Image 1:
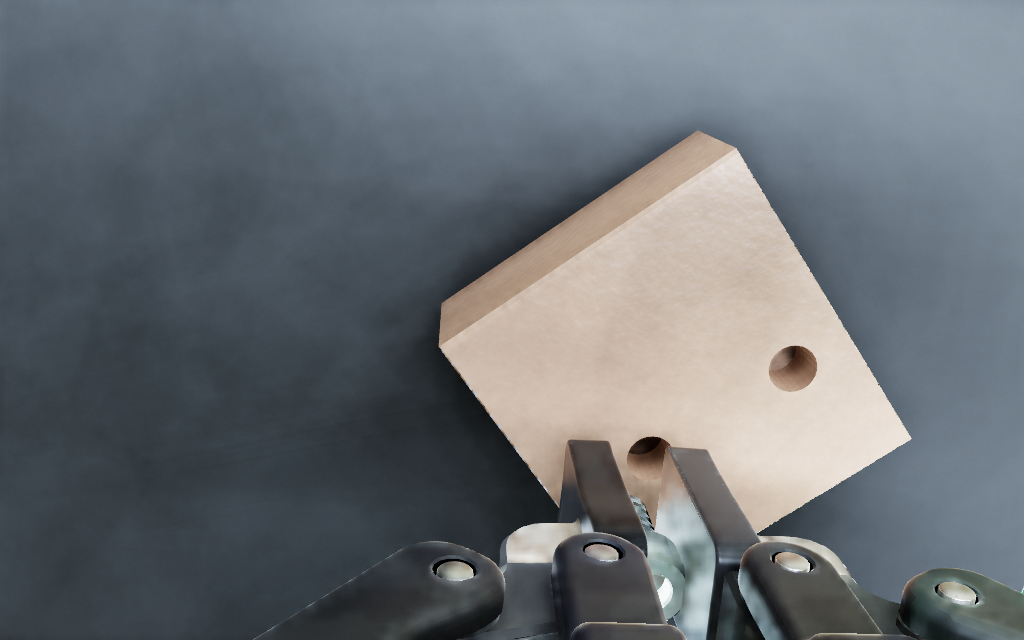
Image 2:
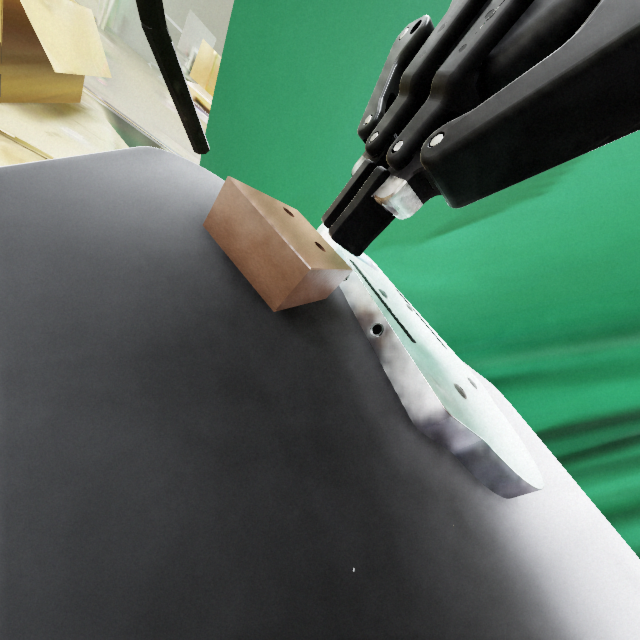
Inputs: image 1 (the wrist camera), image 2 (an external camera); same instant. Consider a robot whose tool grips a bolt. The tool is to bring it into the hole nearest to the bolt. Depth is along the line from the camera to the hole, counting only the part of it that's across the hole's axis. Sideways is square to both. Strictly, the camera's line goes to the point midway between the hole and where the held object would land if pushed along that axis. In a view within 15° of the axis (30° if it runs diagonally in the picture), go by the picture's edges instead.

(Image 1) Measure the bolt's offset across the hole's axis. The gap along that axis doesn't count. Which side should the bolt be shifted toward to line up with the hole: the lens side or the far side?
the lens side

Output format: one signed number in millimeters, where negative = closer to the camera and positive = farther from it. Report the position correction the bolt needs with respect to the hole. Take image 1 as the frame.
-4

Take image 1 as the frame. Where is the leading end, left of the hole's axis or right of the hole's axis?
Left

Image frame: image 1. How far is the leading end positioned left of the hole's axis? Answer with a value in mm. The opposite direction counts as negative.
8

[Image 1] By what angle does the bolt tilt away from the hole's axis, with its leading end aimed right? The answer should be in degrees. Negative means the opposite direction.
0
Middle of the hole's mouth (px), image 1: (650, 458)
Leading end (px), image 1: (624, 514)
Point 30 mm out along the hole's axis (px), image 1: (686, 541)
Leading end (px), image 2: (341, 244)
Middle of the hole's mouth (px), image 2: (320, 246)
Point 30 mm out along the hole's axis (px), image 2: (356, 203)
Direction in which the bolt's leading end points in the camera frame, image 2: [-0.64, 0.63, 0.44]
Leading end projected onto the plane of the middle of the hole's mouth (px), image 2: (330, 256)
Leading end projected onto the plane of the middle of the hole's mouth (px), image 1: (616, 490)

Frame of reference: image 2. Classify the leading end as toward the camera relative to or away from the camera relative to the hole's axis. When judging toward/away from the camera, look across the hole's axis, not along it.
Toward

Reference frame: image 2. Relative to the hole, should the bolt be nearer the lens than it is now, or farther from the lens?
Farther
